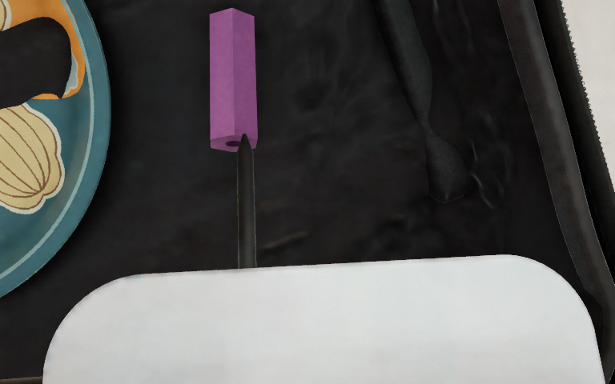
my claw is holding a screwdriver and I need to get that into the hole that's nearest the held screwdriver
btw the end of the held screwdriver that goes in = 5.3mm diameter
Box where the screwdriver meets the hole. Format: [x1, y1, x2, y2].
[190, 110, 300, 220]
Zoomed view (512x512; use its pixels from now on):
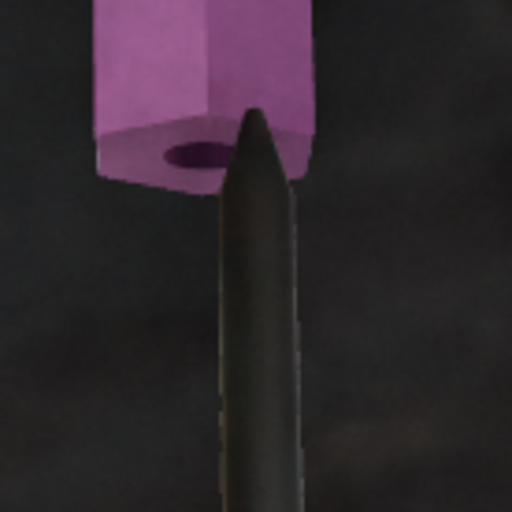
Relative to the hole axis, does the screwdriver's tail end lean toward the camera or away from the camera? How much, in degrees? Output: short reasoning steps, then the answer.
If it were straight, the screwdriver would be seen about 69° from end-on
It's seen about 59° from end-on
Its tail end leans 69 - 59 = 10° toward the camera, so its leading end points away from the camera
Answer: toward, 10°
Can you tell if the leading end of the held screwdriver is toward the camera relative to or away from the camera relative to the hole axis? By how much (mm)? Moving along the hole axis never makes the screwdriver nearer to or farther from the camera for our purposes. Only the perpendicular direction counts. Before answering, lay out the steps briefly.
Leading end at [254, 112], hole at [204, 156]
Gap along the axis ≈ 0.3 mm
Pushed straight in, it lands at [254, 109]
Its miss has a component of 46.7 px toward the camera
Scale that way ≈ 4.71 px/mm
Offset = 46.7 / 4.71 = 9.9 mm
Answer: toward, 9.9 mm
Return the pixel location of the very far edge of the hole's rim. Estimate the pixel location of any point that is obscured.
[205, 170]
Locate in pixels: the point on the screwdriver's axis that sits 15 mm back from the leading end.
[258, 299]
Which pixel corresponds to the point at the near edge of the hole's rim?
[203, 142]
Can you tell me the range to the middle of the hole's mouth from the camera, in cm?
18.3 cm
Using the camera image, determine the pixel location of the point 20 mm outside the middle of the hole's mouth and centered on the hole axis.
[208, 414]
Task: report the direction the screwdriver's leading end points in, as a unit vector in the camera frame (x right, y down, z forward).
[-0.07, -0.91, 0.42]
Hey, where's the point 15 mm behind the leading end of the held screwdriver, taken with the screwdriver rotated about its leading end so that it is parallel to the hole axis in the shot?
[258, 314]
